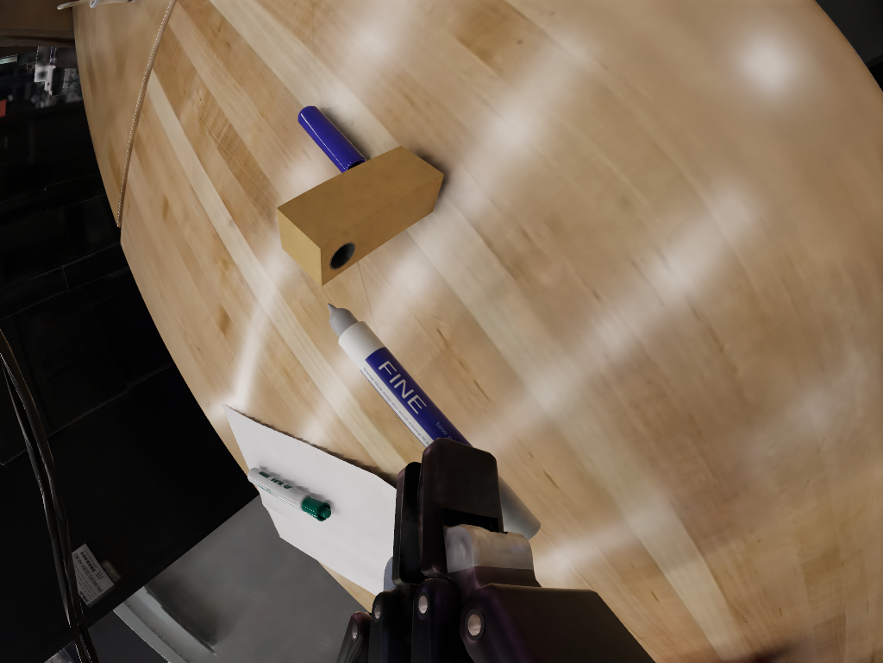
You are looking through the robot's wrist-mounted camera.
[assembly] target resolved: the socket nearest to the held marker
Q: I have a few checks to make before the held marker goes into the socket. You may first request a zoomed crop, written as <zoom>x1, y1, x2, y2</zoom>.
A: <zoom>240, 210, 410, 380</zoom>
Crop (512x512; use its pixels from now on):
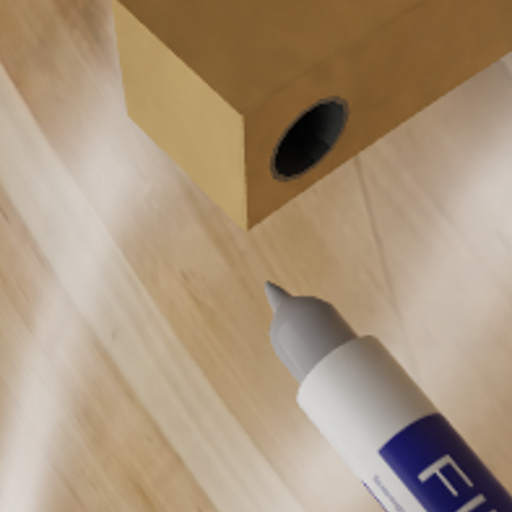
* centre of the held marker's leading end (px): (266, 283)
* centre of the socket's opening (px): (310, 139)
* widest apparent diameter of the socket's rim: 93 px
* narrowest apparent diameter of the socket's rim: 43 px
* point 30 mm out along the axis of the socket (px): (495, 306)
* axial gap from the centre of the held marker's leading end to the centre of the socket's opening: 5 mm
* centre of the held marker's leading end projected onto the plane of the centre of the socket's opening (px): (238, 255)
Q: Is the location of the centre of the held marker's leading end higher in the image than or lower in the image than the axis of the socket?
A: lower
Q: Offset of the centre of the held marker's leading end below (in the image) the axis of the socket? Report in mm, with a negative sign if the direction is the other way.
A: +16
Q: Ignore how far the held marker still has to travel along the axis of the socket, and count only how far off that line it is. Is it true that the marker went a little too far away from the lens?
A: Yes
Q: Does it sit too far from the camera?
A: Yes.
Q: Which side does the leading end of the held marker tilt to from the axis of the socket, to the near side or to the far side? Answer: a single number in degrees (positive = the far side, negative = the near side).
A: +4
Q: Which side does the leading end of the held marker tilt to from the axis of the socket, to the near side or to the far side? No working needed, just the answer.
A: far side
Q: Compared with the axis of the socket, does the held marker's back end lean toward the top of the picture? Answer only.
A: no
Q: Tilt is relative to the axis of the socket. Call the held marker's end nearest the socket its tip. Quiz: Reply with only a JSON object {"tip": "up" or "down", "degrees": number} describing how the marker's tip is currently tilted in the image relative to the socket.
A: {"tip": "up", "degrees": 6}
